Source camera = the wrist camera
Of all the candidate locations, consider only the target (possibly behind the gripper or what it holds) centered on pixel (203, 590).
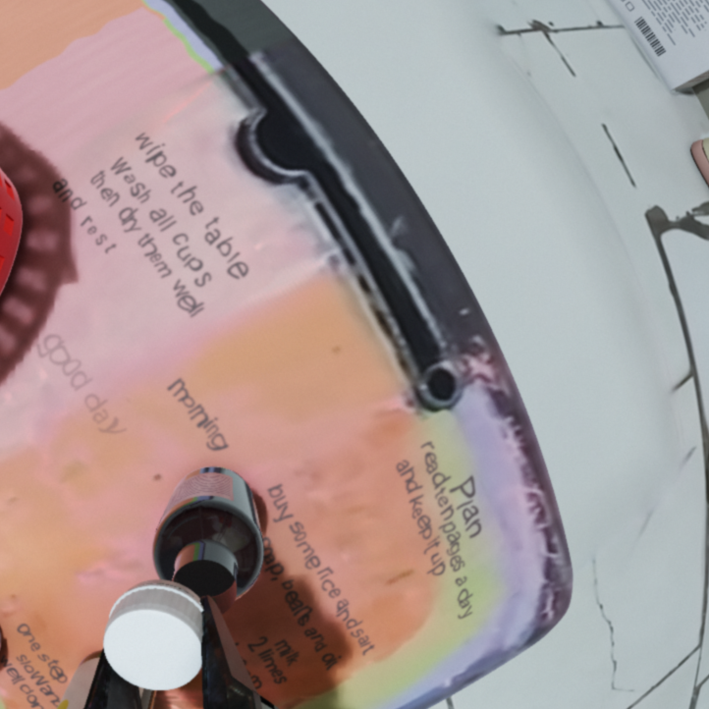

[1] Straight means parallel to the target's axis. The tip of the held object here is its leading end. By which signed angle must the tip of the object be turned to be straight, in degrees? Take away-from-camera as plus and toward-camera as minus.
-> +3°
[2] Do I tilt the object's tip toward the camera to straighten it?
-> No.
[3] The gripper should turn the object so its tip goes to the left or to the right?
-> So the tip goes to the left.
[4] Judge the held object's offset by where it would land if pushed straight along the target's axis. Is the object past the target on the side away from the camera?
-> Yes
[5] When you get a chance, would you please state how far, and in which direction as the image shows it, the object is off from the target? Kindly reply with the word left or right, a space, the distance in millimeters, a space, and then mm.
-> left 10 mm
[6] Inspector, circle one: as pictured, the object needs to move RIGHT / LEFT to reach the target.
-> Right
